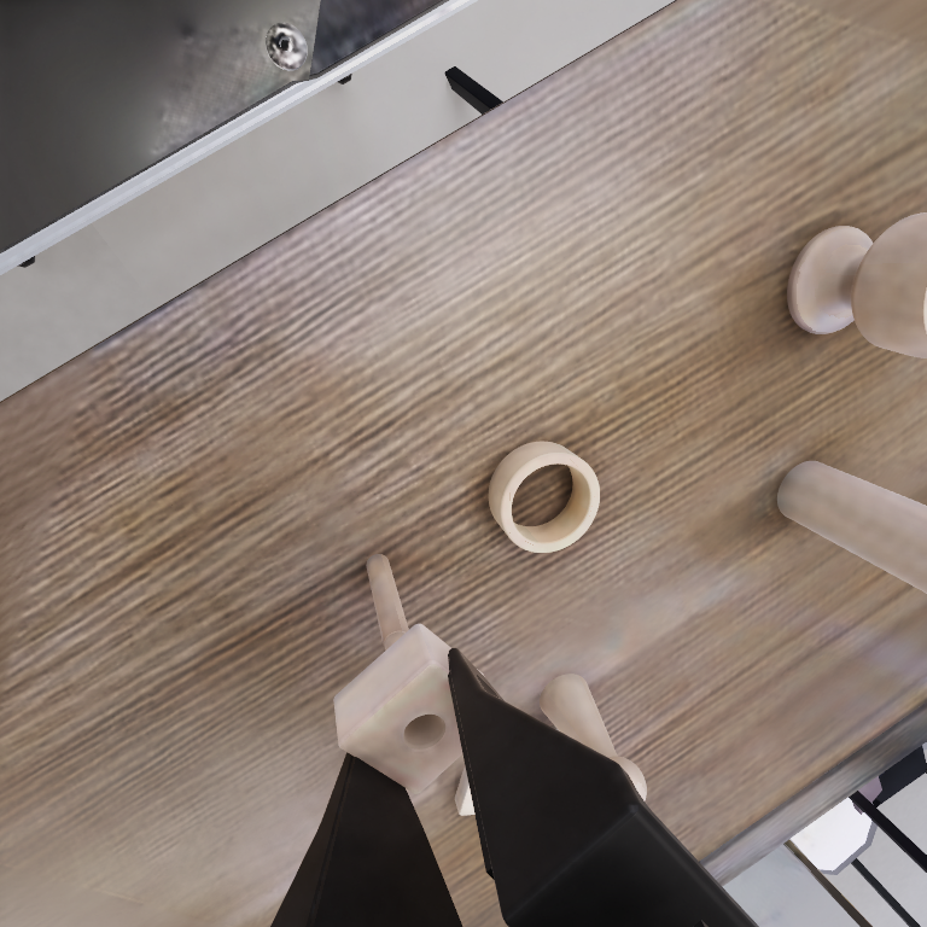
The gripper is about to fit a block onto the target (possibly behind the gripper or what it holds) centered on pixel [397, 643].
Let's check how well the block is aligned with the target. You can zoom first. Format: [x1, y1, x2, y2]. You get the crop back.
[290, 560, 510, 780]
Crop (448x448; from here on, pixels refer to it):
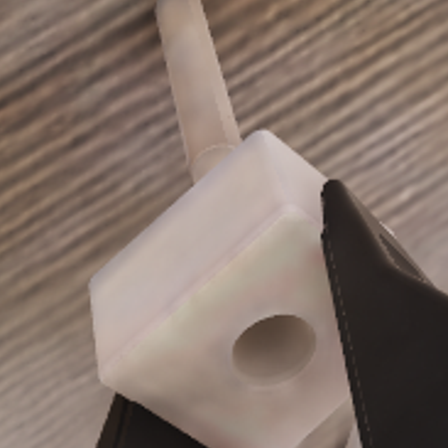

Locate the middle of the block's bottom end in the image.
[246, 258]

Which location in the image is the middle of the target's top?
[219, 171]

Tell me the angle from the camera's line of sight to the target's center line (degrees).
38 deg

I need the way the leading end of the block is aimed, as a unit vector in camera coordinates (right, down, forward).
[-0.29, -0.33, 0.90]

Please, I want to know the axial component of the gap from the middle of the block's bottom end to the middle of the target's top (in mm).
23.1 mm

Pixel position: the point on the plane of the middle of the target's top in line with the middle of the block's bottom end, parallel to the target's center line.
[218, 151]

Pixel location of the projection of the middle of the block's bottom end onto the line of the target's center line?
[246, 279]

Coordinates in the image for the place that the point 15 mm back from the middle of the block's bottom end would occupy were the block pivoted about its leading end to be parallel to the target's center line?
[269, 345]

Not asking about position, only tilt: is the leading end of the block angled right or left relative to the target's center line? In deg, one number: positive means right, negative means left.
-1

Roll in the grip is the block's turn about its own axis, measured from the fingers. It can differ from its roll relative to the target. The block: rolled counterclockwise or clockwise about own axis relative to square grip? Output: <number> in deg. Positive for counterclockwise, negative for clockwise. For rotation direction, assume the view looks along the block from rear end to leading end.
1

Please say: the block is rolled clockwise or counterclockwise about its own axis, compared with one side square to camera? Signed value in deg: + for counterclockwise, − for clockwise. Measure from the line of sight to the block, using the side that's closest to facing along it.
29

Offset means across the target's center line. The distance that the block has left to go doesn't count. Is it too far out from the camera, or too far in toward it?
Too far in toward the camera, 3.4 mm.

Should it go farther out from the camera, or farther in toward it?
Farther out from the camera, 3.4 mm.

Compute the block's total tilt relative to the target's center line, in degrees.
2 deg
